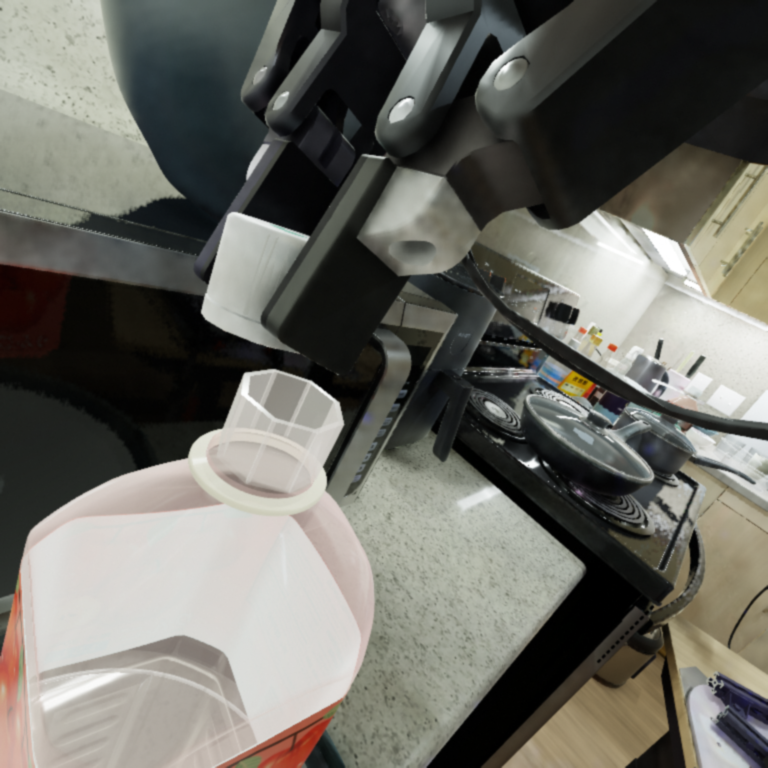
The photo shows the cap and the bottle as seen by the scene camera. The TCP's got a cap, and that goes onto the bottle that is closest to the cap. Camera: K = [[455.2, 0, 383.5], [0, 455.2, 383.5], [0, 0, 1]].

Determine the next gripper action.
Tilt the cap's top 6° right and 5° closer to the camera, pivoting on its leading end. Move the cap 10.1 mm right and 8.3 mm closer to the camera. Then slide it straight on.
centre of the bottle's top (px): (294, 398)
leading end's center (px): (273, 332)
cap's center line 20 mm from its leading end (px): (297, 248)
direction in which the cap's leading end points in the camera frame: [-0.33, 0.90, 0.29]
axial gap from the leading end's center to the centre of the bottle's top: 9.6 mm
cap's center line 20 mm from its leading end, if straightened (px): (305, 252)
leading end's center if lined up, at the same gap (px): (310, 363)
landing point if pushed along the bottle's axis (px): (259, 367)
